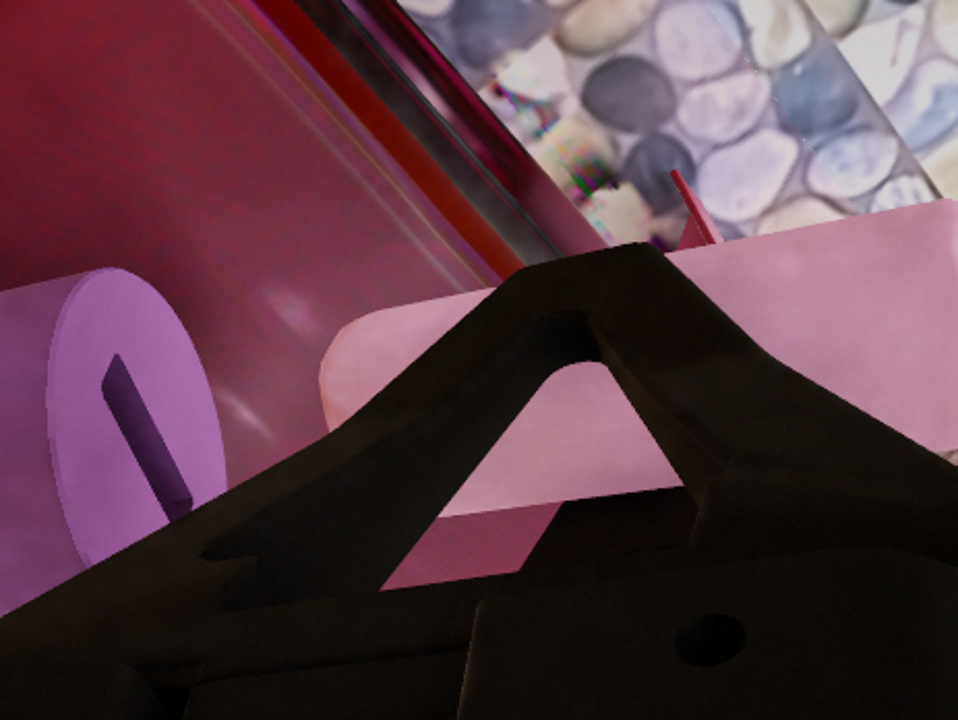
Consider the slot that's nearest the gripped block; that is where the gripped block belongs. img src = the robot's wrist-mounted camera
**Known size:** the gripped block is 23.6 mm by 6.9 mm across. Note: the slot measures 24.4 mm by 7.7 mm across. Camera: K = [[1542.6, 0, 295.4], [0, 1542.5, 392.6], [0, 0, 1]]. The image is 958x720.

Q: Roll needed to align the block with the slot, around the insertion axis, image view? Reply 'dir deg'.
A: ccw 7
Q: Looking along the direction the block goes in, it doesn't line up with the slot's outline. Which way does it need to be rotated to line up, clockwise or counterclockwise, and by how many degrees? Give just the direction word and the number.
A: counterclockwise 7
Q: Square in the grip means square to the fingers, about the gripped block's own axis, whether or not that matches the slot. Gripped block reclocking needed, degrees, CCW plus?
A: +7°
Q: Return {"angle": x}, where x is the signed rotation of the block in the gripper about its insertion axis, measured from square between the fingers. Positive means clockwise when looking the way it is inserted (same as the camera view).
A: {"angle": 7}
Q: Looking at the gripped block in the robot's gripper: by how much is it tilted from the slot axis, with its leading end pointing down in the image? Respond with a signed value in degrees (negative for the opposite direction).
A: -1
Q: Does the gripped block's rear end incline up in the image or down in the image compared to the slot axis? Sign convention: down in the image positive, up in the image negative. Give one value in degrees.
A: 1
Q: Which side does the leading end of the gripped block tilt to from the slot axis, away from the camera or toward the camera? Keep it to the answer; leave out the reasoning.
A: away
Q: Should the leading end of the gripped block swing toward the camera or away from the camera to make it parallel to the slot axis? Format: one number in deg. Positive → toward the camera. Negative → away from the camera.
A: 5
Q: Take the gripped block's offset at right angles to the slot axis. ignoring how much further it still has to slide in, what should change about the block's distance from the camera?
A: make it farther
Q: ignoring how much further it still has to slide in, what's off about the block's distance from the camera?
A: it's too close
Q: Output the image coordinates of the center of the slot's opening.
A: [148, 447]
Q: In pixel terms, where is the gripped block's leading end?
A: [337, 428]
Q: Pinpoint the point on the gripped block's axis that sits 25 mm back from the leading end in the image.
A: [553, 393]
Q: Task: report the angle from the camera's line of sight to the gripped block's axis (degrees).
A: 66°
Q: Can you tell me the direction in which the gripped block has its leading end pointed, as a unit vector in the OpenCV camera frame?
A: [-0.89, 0.16, 0.44]
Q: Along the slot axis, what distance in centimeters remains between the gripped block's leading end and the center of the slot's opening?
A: 2.7 cm
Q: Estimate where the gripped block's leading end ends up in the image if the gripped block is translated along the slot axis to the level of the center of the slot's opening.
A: [122, 466]
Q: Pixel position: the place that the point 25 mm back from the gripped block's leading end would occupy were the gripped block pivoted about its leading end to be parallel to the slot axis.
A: [557, 389]
